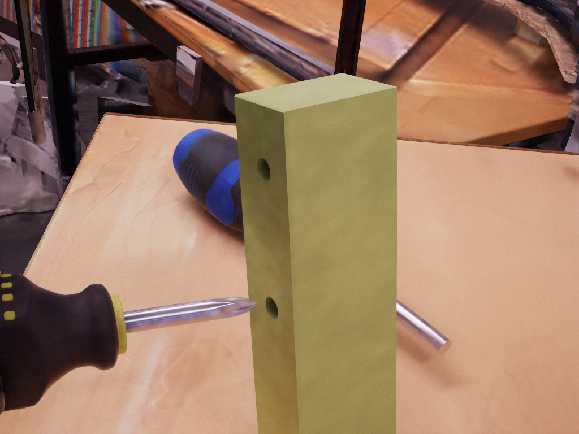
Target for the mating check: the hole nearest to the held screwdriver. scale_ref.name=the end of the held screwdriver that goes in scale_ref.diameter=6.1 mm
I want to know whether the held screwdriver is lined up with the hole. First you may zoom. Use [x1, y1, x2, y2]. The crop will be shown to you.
[170, 210, 330, 370]
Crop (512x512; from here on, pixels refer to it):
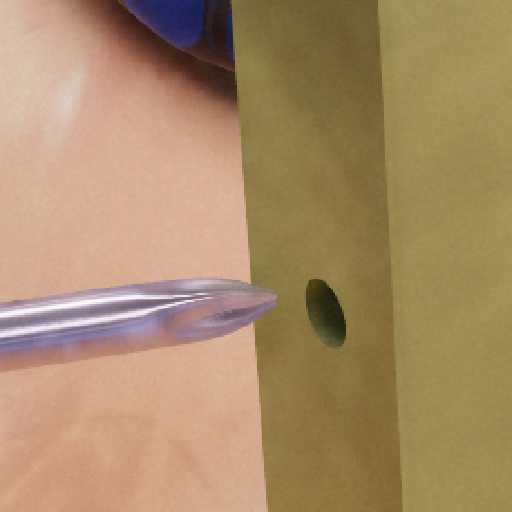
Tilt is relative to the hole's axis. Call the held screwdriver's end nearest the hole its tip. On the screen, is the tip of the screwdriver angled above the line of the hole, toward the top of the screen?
No
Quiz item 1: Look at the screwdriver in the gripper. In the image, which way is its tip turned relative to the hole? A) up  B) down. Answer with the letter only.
B
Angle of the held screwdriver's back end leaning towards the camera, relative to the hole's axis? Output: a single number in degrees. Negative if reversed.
-11
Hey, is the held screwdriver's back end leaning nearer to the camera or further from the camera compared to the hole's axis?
Further
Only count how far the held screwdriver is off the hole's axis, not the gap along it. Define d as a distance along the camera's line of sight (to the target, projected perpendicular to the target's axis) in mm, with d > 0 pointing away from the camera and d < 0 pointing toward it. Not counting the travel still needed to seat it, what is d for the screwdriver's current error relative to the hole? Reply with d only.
-3.4
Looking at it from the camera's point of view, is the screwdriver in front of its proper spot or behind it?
front
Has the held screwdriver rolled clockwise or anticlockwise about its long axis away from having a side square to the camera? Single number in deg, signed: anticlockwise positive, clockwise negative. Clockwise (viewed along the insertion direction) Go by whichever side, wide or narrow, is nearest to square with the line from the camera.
-24
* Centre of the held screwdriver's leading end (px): (274, 298)
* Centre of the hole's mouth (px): (325, 313)
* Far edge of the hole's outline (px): (309, 319)
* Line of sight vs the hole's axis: 63°
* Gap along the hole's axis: 6.1 mm
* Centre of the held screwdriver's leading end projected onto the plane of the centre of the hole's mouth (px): (330, 278)
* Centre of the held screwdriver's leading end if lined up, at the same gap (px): (269, 333)
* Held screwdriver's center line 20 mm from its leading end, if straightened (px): (80, 367)
